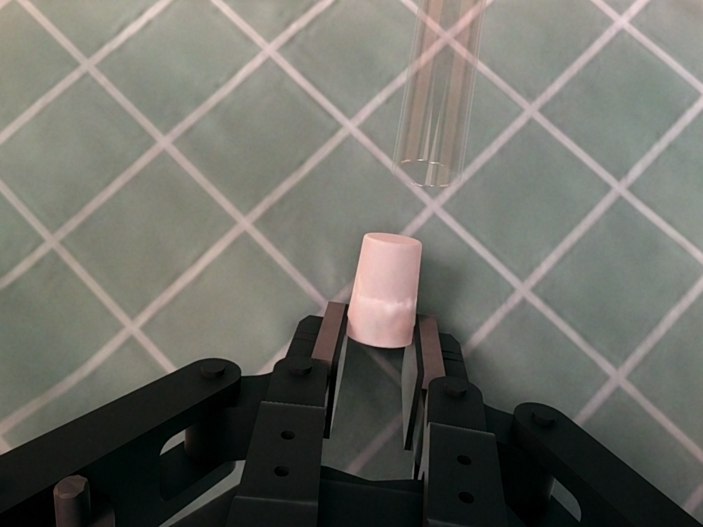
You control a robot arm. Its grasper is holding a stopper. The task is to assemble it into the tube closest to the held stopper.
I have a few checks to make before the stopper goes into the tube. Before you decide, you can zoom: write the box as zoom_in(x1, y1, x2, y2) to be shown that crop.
zoom_in(300, 140, 580, 420)
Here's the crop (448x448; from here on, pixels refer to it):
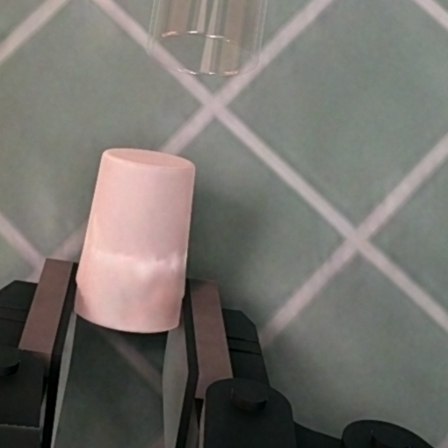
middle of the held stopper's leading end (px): (149, 157)
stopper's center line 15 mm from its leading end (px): (136, 241)
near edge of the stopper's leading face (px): (147, 164)
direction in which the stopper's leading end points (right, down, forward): [0.13, -0.97, -0.21]
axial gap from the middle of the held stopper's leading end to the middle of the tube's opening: 19.9 mm
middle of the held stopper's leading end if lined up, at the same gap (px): (185, 166)
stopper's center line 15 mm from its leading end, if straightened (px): (135, 243)
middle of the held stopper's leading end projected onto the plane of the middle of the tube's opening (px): (166, 47)

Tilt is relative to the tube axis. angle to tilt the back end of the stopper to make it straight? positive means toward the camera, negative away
+24°

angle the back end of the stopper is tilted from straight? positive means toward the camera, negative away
-24°

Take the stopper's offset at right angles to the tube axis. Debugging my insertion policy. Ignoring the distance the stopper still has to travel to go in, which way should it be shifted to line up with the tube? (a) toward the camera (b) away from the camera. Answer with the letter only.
b

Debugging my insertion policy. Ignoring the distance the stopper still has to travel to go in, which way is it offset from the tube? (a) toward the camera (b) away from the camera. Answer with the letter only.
a
